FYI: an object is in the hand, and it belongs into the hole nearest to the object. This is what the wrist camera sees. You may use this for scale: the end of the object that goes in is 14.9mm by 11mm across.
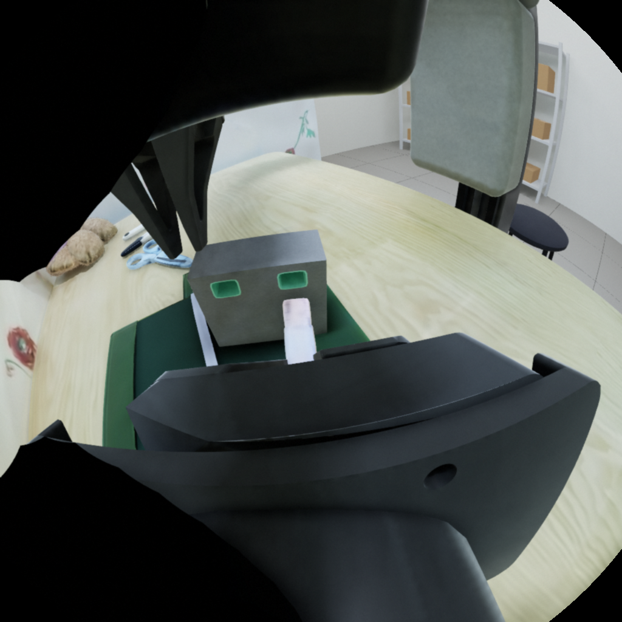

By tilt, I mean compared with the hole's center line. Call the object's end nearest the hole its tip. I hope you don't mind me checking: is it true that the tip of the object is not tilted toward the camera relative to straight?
No
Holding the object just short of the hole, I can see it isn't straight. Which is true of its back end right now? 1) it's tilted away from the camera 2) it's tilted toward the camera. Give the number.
1
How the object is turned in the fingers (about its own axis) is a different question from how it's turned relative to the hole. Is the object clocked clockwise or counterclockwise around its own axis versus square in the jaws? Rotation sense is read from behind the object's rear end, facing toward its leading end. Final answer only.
clockwise
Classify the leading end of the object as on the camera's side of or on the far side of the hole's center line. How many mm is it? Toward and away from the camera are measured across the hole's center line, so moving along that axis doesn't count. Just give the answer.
far side, 4 mm
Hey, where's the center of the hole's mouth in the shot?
(292, 280)
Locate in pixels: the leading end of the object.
(295, 302)
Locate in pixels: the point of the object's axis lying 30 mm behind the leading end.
(300, 347)
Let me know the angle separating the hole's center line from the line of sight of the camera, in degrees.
40°
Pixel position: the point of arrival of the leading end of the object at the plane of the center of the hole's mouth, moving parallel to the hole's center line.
(293, 285)
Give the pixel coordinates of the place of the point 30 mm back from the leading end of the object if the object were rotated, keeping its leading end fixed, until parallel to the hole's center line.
(301, 344)
